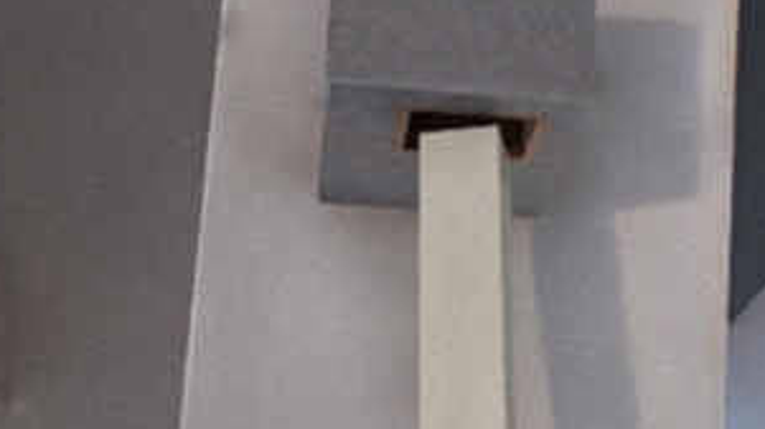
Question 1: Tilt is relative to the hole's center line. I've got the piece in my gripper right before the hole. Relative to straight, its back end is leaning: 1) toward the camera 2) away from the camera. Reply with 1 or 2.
1
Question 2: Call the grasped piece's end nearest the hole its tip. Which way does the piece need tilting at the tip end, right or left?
Right
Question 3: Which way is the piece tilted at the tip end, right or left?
Left
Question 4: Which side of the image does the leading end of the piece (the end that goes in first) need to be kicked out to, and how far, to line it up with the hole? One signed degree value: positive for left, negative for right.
-3°
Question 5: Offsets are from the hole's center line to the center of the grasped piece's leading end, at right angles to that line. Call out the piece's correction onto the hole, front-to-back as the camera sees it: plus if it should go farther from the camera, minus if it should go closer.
+5.1 mm
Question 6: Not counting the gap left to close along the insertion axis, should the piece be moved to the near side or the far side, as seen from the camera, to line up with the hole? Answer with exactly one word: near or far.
far
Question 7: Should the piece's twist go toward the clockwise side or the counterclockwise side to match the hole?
clockwise
